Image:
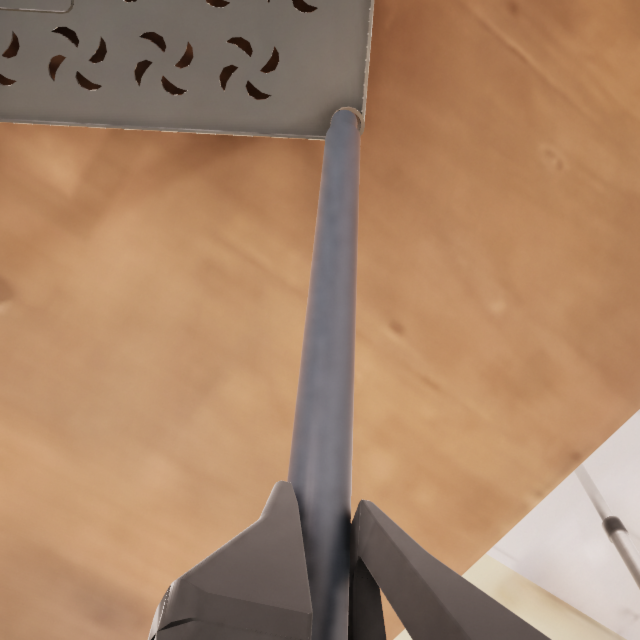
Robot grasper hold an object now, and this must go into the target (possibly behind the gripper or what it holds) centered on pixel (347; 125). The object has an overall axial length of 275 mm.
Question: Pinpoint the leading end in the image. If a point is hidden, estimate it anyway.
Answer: [344, 122]
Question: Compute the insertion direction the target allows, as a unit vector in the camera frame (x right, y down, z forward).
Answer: [-0.01, -0.42, 0.91]
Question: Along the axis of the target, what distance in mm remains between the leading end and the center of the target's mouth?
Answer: Unclear from nearly end-on: about 0 to 19 mm. A look from the side would settle it.
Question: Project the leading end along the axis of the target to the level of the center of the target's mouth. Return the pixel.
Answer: [343, 120]
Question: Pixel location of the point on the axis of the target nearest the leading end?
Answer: [348, 127]
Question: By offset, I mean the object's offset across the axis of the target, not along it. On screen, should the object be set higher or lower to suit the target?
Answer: lower
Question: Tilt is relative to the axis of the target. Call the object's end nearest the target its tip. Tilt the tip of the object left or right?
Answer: Left
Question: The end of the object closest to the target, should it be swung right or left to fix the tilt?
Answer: It should be swung left.
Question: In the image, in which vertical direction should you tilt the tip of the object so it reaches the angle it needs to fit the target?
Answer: Down
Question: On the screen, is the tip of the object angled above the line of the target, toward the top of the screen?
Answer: Yes
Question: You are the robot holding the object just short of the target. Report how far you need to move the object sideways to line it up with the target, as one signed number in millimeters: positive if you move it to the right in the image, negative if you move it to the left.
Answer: +2.0 mm
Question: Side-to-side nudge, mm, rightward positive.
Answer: 2.0 mm
